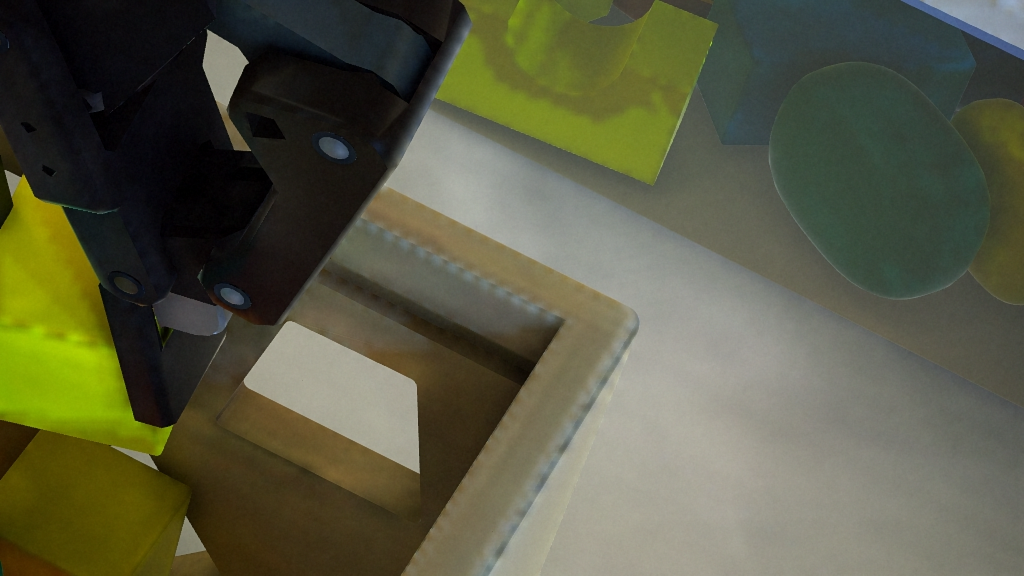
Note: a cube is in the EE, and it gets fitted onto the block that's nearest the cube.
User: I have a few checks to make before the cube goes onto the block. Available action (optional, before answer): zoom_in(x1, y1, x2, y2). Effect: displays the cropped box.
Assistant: zoom_in(0, 26, 550, 576)
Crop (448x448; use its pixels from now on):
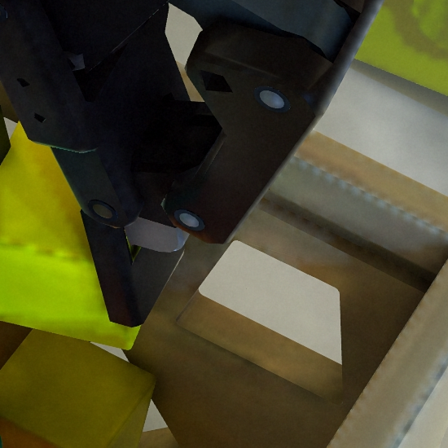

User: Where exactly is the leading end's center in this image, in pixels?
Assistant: [86, 276]

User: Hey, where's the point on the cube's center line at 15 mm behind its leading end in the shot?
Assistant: [75, 232]

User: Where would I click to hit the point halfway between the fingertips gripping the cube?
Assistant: [69, 258]

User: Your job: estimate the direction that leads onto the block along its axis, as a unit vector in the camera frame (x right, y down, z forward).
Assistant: [-0.24, 0.68, 0.69]

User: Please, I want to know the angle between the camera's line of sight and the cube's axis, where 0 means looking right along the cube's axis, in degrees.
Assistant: 36

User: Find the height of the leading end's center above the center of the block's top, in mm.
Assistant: 40.4

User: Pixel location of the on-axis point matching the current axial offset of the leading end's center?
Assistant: [98, 260]

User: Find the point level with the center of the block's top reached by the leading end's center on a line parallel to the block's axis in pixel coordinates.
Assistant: [56, 404]

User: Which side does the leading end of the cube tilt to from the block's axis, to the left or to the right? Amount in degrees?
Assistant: 15 deg right

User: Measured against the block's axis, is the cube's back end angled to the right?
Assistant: no

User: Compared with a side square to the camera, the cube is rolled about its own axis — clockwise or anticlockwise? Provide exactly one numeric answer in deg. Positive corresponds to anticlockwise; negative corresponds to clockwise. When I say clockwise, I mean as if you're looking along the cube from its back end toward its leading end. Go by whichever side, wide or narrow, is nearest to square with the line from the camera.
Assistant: -32

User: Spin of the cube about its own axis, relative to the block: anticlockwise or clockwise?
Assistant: anticlockwise

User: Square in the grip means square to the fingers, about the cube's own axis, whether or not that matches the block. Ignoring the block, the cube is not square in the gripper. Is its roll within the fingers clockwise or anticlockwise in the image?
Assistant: Anticlockwise

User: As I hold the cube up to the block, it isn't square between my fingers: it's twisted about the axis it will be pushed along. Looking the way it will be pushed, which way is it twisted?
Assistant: Counterclockwise

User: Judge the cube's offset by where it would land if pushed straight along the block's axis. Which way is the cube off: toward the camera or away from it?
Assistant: Toward the camera, 5.0 mm.

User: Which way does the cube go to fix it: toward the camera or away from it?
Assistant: Away from the camera, 5.0 mm.

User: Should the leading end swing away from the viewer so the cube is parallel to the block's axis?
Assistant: no

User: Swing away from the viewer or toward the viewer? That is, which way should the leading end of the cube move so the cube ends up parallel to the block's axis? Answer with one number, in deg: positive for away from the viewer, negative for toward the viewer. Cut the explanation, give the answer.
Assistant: -10
